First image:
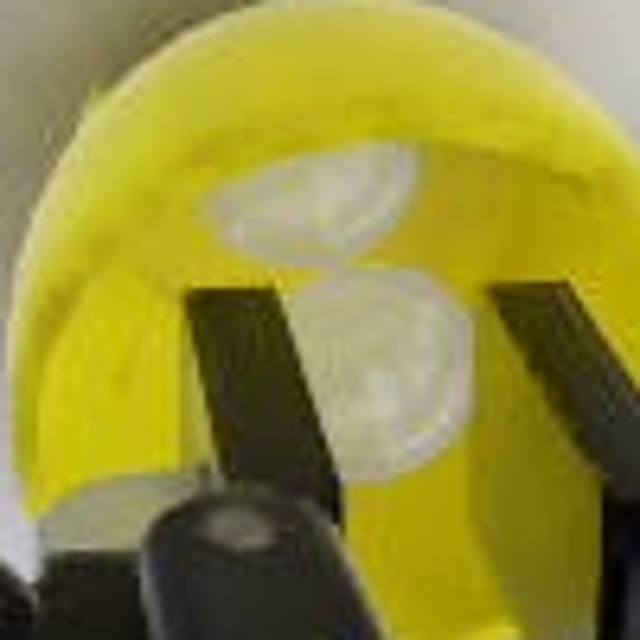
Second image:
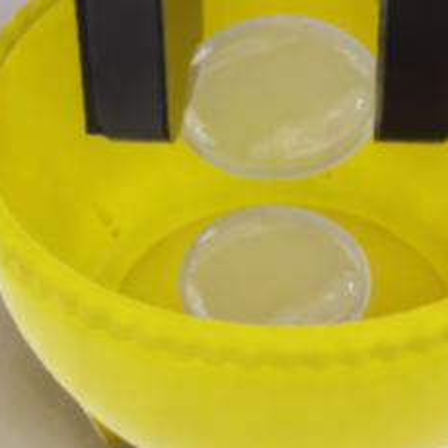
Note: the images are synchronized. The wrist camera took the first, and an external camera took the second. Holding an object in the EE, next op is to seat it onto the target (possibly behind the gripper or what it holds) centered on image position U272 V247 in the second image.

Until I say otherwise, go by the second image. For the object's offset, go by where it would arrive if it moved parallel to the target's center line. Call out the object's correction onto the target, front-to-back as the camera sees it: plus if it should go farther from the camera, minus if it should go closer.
+1.6 mm
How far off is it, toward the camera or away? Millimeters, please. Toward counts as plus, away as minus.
+1.6 mm
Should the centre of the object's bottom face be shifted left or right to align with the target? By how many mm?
0.4 mm left
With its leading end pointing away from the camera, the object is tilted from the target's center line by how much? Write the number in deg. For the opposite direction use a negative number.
-1
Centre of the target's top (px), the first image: (312, 202)
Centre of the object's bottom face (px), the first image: (355, 354)
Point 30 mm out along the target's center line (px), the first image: (373, 424)
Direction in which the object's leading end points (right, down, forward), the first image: [-0.06, -0.51, 0.86]
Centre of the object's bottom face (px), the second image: (275, 116)
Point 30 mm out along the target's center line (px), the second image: (269, 15)
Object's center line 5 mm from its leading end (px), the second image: (274, 74)
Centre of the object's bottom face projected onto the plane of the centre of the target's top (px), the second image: (276, 258)
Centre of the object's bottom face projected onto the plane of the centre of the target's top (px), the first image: (317, 217)
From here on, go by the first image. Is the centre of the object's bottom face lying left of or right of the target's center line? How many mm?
0.1 mm right
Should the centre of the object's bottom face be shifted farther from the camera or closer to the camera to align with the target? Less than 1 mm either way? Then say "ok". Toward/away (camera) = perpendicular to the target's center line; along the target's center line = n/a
Closer
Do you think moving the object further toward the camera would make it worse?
No
